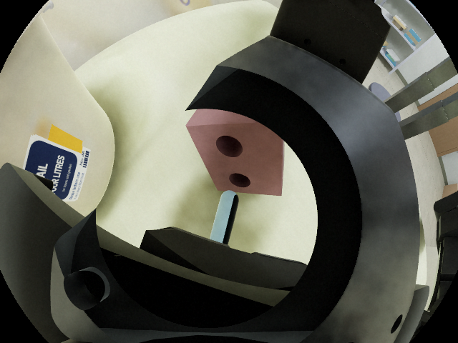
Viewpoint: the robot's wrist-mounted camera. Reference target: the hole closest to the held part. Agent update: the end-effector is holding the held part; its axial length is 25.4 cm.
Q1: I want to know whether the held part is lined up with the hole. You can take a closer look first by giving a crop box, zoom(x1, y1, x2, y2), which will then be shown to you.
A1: zoom(180, 140, 280, 240)
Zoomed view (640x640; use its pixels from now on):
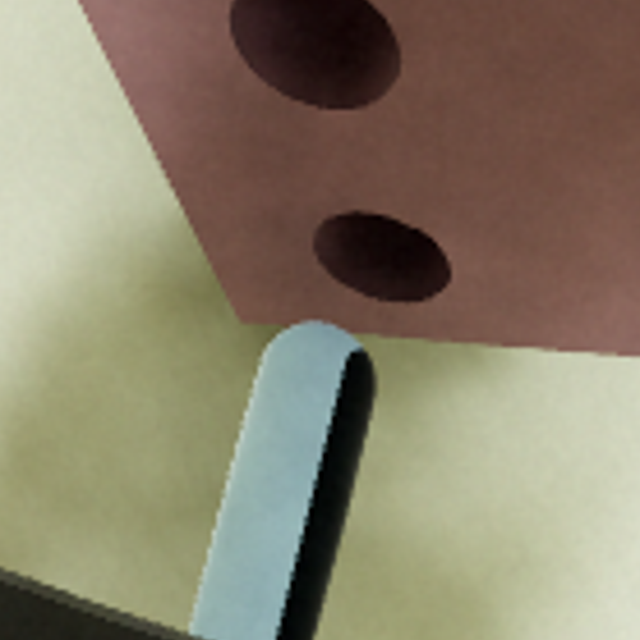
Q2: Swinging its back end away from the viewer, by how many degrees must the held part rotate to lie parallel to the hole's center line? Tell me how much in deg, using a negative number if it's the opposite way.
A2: 9
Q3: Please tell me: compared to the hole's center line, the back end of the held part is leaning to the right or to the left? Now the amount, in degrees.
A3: 1° right
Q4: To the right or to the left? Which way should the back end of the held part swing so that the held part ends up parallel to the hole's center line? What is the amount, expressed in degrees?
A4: 1° left
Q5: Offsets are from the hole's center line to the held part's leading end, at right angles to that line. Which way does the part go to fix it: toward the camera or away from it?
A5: Toward the camera, 7 mm.
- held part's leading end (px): (328, 337)
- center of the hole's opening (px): (381, 260)
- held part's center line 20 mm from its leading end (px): (288, 480)
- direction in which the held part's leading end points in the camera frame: [0.22, -0.68, 0.69]
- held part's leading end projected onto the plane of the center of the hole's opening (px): (343, 284)
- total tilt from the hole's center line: 9°
